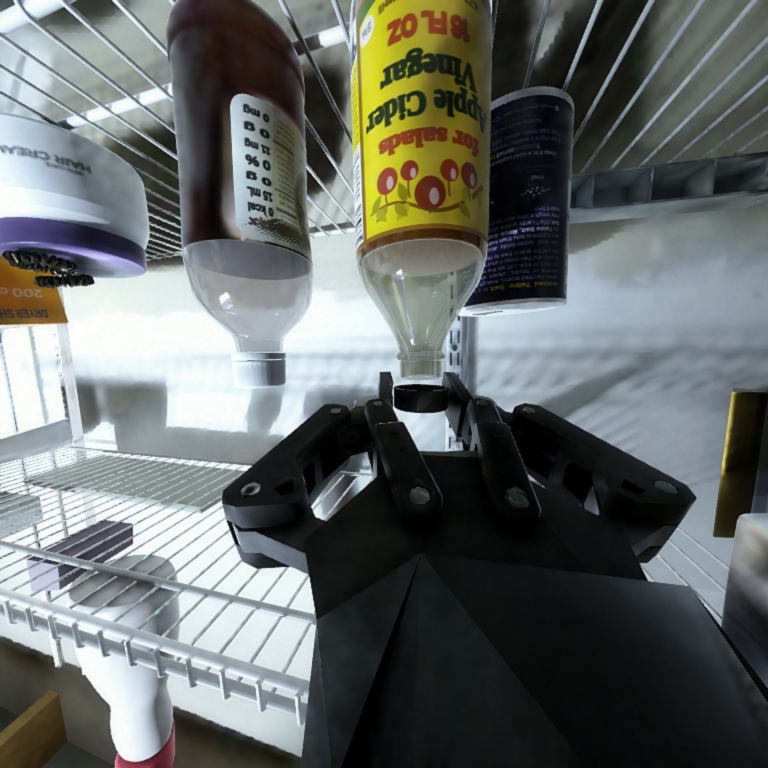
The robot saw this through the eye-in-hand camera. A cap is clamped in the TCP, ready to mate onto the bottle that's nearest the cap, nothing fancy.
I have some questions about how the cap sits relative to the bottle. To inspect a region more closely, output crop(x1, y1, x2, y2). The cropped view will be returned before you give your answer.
crop(360, 350, 460, 450)
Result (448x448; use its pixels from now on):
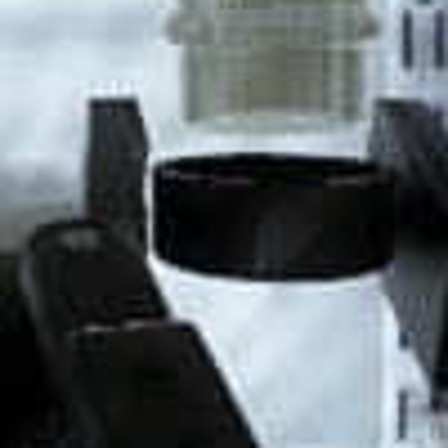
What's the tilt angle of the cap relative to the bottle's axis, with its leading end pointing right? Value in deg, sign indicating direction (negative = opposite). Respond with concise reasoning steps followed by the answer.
Leading end at (273, 166)
10 mm back along its center line: (271, 246)
If it were straight, that would be at (273, 246)
The difference has a component of 1.7 px left
At about 8.14 px/mm, that's 1.7 / 8.14 = 0.2 mm
Its rear end leans asin(0.2 / 10) = 1° that way, so its leading end points right
So: 1
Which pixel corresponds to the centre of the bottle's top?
(271, 126)
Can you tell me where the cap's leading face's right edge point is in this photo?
(398, 169)
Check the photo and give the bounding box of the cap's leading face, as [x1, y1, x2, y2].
[150, 152, 398, 184]
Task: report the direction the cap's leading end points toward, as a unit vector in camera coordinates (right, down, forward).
[0.00, -0.99, -0.12]
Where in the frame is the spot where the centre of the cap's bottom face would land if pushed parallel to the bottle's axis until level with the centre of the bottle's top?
(273, 133)
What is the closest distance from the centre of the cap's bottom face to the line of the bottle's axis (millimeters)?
9.1 mm
